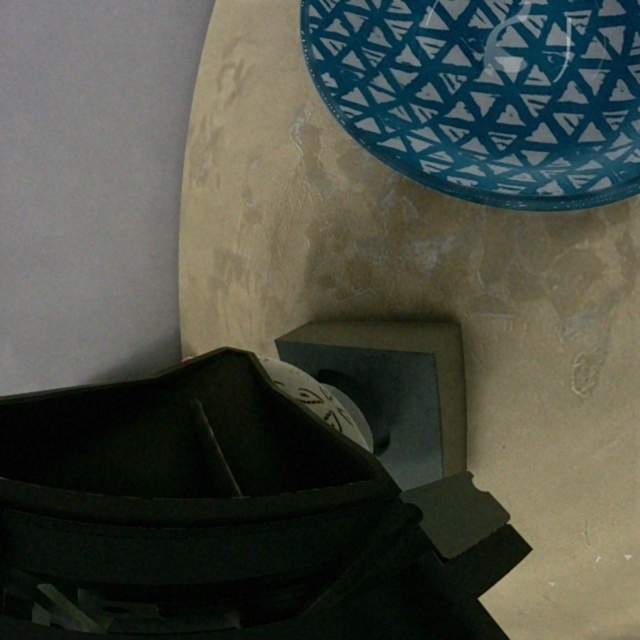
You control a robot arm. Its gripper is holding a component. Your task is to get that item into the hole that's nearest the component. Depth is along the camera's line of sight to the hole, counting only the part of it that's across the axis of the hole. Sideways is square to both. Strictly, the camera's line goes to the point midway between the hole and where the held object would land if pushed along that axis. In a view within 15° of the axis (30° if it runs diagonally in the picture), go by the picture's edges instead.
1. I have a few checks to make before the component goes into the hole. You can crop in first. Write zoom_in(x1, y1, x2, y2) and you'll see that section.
zoom_in(270, 280, 460, 470)
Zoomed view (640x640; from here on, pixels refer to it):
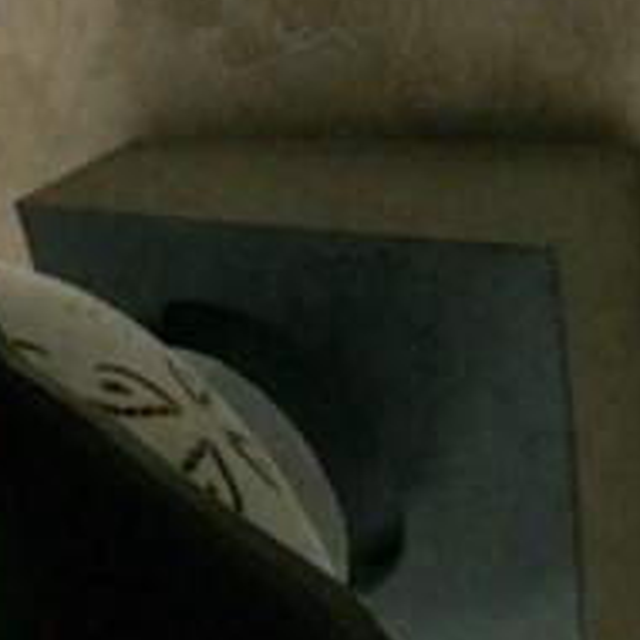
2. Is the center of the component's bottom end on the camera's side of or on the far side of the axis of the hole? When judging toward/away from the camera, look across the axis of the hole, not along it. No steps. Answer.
camera's side
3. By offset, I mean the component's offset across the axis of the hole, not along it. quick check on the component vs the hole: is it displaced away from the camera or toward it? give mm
toward the camera, 6.8 mm
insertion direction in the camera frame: [0.66, -0.35, 0.66]
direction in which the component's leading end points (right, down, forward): [0.73, -0.30, 0.61]
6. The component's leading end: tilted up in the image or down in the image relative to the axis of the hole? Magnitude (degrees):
down, 5.6°
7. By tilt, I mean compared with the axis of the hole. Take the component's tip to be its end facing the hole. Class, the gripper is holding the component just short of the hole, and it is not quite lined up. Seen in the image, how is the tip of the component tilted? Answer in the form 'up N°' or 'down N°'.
down 5.6°
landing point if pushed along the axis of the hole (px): (269, 451)
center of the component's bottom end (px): (229, 487)
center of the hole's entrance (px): (247, 462)
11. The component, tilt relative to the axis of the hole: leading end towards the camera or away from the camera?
towards
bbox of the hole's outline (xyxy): [114, 301, 403, 603]
